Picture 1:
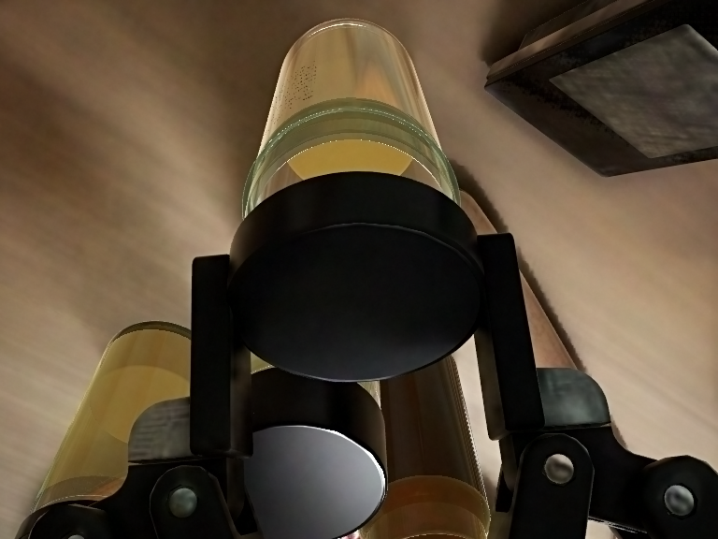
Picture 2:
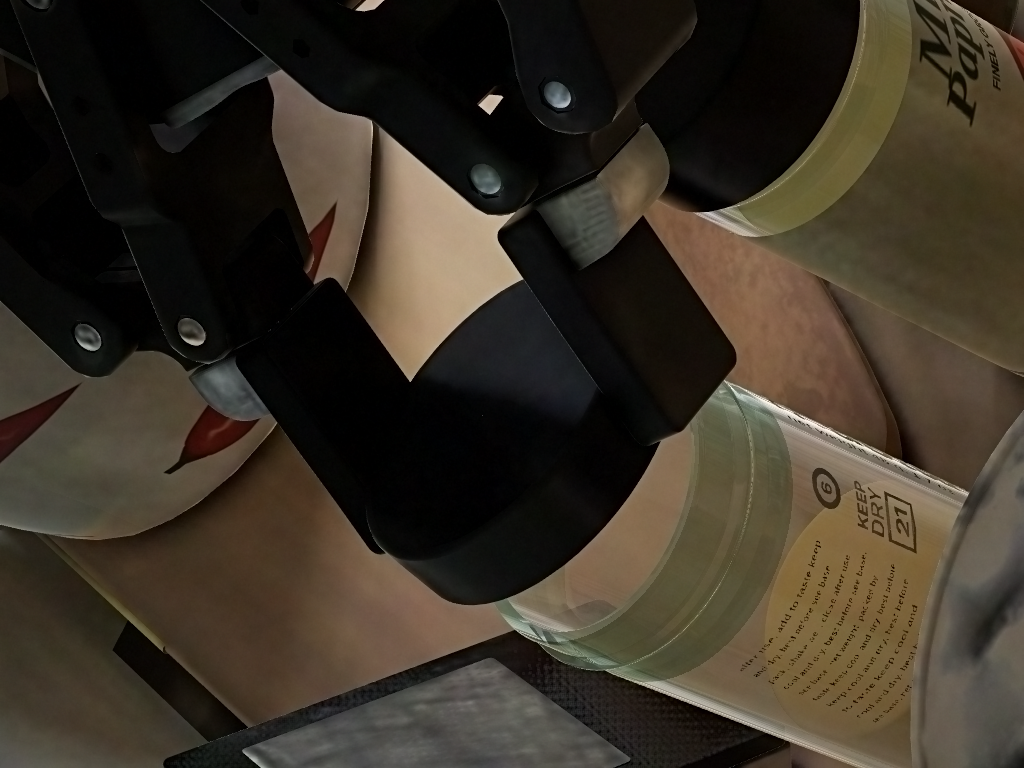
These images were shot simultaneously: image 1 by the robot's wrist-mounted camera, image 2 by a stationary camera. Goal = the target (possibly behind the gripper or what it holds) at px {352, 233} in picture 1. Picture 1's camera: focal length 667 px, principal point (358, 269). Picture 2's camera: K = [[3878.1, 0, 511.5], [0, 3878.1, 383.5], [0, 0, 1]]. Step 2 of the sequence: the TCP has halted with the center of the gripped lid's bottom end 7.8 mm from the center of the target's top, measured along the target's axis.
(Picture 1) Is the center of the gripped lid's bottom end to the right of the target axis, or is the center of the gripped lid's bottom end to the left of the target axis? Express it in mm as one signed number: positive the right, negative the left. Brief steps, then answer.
Leading end at (355, 266), target at (352, 233)
Gap along the axis ≈ 7.8 mm
Pushed straight on, it lands at (354, 247)
Its miss has a component of 1.9 px to the right
Scale that way ≈ 4.69 px/mm
Offset = 1.9 / 4.69 = 0.4 mm
Answer: 0.4
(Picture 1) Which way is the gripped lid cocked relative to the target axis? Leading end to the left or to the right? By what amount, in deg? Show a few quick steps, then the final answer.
Leading end at (355, 266)
10 mm back along its center line: (357, 304)
If it were straight, that would be at (356, 294)
The difference has a component of 0.6 px to the right
At about 5.17 px/mm, that's 0.6 / 5.17 = 0.1 mm
Its tail end leans asin(0.1 / 10) = 1° that way, so its leading end points to the left
Answer: Left, 1°
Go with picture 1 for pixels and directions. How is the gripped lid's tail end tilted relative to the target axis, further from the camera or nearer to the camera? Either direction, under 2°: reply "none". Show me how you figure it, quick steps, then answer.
If it were straight, the gripped lid would be seen about 32° from end-on
It's seen about 48° from end-on
Its tail end leans 48 - 32 = 16° further from the camera, so its leading end points nearer to the camera
Answer: Further
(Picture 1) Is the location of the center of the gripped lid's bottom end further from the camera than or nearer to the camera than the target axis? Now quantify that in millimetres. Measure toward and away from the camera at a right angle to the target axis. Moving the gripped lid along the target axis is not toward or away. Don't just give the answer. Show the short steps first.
Picture 1: leading end at (355, 266), target at (352, 233)
Picture 2: leading end at (546, 455), target at (586, 492)
Let g be the gap along the axis, d the offset away from picture 1's camera, and s the offset to the right in picture 1
s ≈ 0.4 mm
In picture 1 it looks 6.7 mm out along the axis: 0.49 g + 0.87 d = 6.7
In picture 2 it looks 7.2 mm out along the axis: 0.76 g + 0.32 d + 0.56 s = 7.2
Solving: g = 7.8 mm, d = 3.3 mm
Answer: Further, 3.3 mm
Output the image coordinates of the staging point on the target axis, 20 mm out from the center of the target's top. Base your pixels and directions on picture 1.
(354, 286)
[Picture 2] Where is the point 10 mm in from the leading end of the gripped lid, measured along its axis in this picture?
(499, 417)
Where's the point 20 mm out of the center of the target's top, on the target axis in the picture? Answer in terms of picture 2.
(486, 450)
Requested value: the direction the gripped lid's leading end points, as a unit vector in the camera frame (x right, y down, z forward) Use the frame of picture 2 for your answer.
[0.68, 0.55, 0.48]
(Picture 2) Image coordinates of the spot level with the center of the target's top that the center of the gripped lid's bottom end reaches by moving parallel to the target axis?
(584, 471)
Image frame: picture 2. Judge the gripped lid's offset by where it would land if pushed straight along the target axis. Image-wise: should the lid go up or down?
Down
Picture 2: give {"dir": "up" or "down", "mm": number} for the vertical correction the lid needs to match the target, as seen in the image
{"dir": "down", "mm": 2.7}
